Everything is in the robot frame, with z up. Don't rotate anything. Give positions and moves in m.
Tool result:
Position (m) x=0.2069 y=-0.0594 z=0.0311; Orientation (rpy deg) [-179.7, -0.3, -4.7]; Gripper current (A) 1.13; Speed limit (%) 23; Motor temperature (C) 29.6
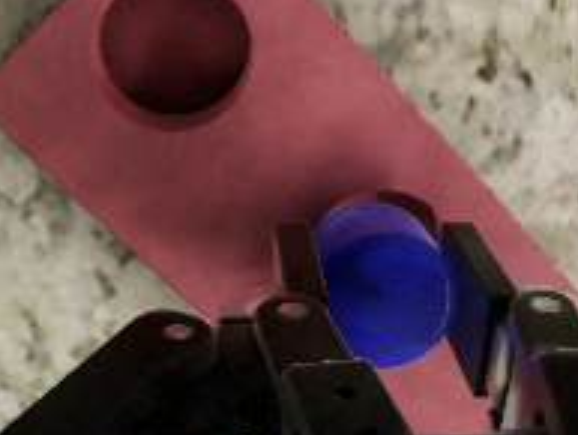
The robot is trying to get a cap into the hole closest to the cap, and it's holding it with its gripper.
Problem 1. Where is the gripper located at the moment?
x=0.2069 y=-0.0594 z=0.0311
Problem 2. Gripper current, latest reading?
1.13 A
